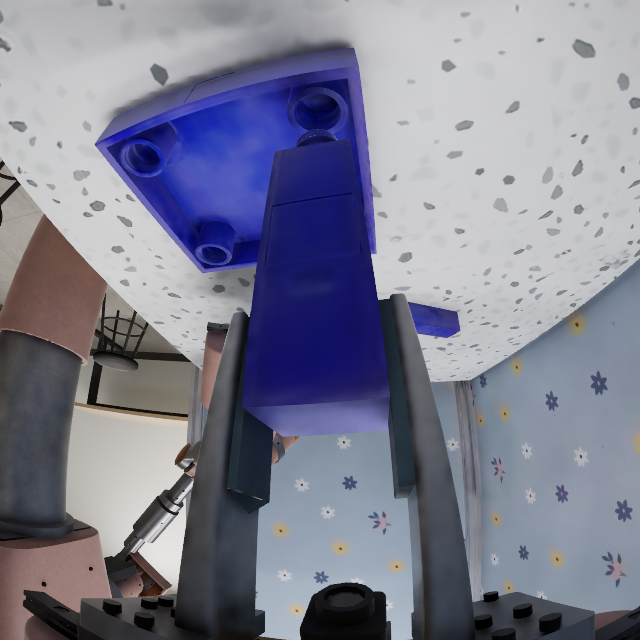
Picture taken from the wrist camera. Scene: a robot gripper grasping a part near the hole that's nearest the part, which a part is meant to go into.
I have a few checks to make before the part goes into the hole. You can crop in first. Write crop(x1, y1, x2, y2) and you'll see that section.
crop(170, 0, 470, 300)
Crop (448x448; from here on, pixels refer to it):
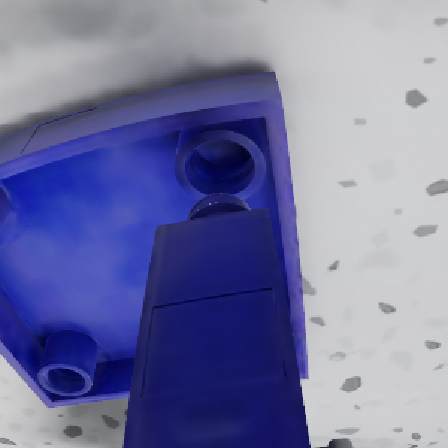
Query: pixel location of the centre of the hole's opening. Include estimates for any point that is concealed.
[220, 169]
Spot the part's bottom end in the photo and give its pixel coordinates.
[220, 219]
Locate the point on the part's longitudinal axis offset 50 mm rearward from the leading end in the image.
[223, 313]
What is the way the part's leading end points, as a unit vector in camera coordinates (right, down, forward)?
[-0.02, -0.85, 0.53]
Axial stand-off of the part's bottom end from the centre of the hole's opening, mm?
28 mm
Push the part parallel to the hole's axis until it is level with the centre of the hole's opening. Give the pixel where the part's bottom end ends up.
[221, 177]
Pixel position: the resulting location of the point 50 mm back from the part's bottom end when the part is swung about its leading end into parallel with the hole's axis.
[218, 333]
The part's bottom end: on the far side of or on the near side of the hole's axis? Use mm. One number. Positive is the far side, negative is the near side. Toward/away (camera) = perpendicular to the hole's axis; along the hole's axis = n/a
+4
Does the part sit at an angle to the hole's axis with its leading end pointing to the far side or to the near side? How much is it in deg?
Far side, 8°
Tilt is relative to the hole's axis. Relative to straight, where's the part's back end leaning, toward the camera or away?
It's leaning toward the camera.
